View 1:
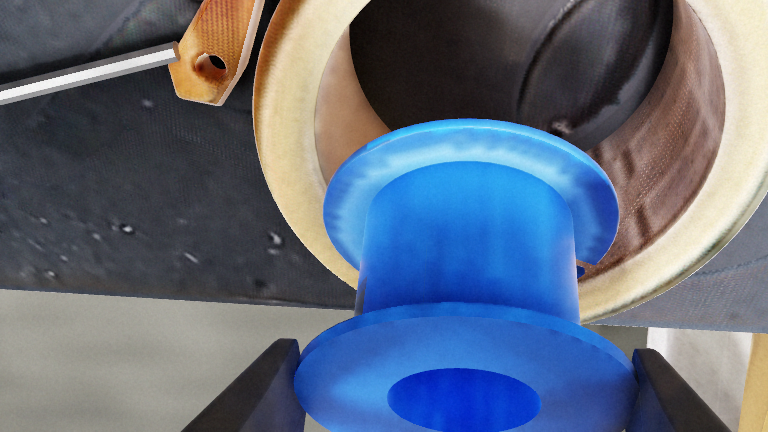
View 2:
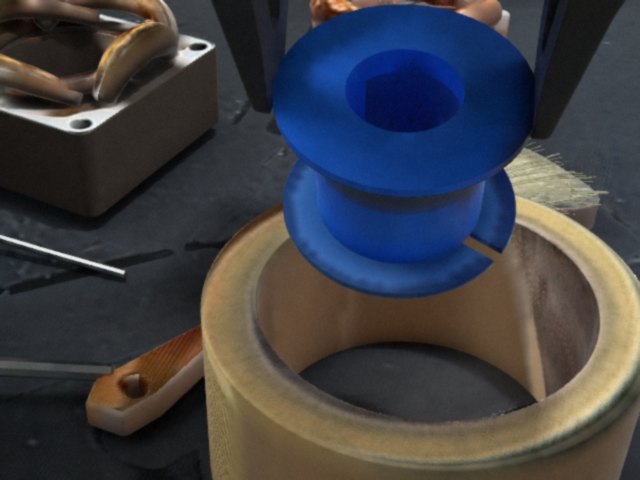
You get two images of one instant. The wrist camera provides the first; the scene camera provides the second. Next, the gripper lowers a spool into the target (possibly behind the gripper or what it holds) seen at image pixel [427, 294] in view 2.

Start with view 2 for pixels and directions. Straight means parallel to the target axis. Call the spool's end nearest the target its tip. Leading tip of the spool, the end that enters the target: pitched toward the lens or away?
Away
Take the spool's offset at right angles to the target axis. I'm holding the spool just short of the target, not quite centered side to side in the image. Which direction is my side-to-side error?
Leftward.
